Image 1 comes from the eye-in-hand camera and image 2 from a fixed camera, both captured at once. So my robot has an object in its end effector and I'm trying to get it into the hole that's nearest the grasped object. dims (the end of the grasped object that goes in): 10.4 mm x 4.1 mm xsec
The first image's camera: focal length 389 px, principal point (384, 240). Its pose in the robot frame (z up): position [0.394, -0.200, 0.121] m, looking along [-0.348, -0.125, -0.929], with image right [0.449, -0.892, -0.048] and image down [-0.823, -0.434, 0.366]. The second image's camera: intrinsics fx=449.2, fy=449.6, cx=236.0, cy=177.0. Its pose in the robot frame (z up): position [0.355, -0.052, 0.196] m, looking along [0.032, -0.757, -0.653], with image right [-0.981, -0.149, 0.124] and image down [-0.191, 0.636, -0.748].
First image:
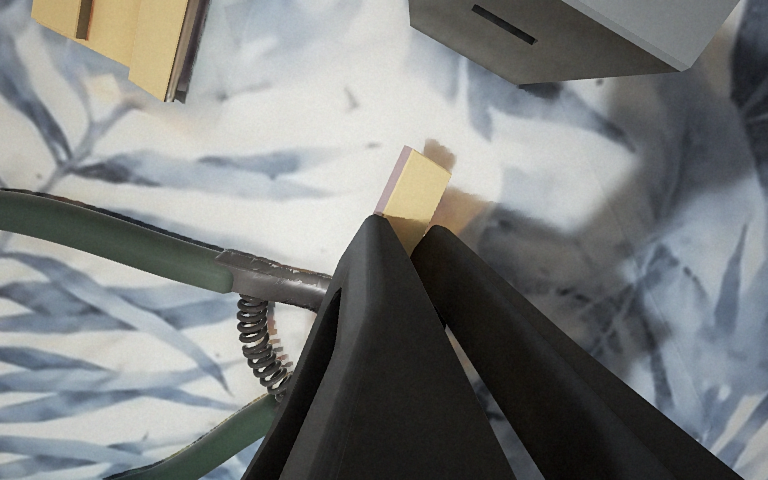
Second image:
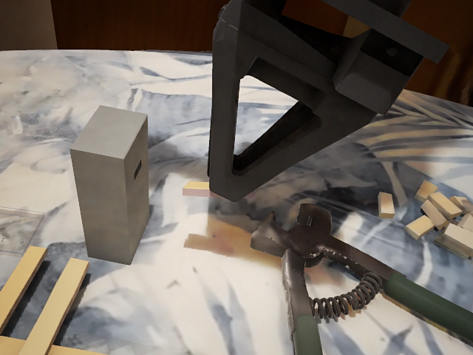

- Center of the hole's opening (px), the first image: (504, 25)
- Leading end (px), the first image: (430, 157)
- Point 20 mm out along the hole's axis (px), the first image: (438, 146)
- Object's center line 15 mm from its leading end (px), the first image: (397, 229)
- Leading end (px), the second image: (184, 188)
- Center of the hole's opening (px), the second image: (137, 169)
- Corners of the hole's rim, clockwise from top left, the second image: (141, 158), (141, 166), (134, 181), (134, 173)
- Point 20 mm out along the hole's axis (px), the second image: (179, 177)
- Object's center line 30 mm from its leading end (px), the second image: (246, 191)
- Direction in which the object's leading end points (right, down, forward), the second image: [-0.99, -0.04, 0.10]
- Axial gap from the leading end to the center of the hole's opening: 23 mm
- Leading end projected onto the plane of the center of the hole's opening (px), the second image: (138, 179)
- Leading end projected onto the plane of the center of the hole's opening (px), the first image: (498, 33)
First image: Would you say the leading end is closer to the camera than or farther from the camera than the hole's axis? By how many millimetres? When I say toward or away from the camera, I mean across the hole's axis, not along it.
Farther, 6 mm
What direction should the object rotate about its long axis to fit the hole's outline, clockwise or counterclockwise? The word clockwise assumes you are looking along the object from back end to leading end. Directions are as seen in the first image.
Counterclockwise
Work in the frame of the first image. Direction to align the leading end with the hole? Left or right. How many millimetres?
0 mm
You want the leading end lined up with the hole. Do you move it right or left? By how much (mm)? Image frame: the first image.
0 mm
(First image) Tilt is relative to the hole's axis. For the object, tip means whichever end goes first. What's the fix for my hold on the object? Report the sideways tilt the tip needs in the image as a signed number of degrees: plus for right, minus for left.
4°
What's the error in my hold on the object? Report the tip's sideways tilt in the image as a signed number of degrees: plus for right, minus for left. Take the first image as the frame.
-4°
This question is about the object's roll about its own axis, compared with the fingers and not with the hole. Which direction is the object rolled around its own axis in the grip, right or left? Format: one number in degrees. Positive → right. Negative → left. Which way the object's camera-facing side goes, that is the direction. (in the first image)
+9
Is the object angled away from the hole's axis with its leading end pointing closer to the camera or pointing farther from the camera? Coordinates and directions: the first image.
Farther
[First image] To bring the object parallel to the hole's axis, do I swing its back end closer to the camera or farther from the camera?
Farther
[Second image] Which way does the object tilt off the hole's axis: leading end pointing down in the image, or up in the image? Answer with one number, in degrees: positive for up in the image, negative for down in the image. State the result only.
-8
